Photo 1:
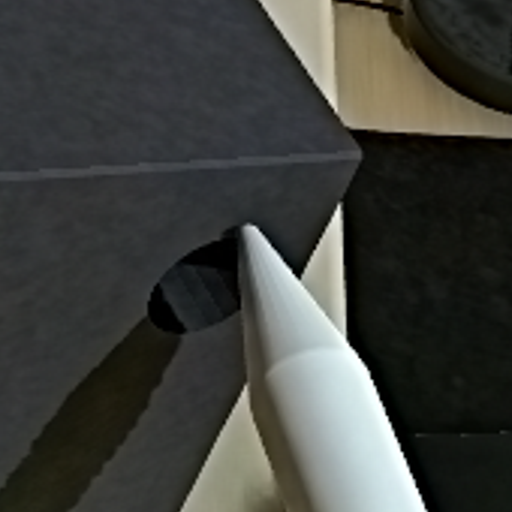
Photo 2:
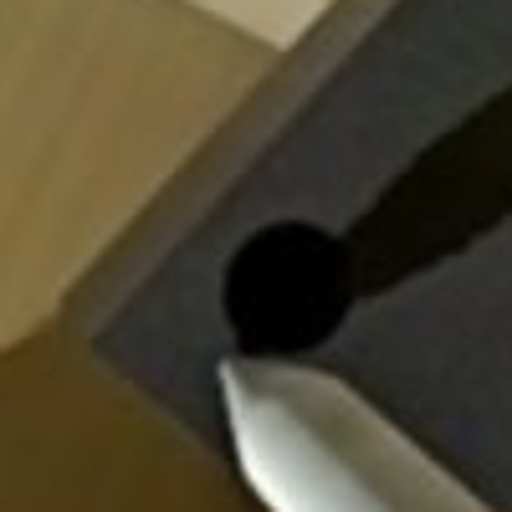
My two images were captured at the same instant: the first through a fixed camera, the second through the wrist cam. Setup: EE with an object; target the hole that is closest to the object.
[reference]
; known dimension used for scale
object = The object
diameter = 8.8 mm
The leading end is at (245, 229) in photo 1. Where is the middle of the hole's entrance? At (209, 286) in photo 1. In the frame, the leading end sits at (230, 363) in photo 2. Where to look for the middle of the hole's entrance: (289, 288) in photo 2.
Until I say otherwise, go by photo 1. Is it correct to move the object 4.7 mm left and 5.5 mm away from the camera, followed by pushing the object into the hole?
No. Swing the object's back end 8.2 degrees right and 9.2 degrees away from the camera, pivoting on its leading end. Then make that move, and push it straight in.
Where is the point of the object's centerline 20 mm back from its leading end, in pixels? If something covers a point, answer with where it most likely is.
(321, 423)
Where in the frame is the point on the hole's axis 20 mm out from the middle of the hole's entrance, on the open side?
(326, 478)
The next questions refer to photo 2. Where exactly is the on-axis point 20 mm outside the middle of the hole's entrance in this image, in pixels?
(344, 318)
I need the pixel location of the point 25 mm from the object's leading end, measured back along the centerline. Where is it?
(342, 477)
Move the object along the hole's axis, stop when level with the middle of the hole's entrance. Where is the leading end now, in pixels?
(228, 362)
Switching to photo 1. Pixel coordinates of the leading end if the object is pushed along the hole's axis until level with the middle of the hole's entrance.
(239, 220)
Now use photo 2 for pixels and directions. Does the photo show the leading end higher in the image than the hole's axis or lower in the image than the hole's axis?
Lower
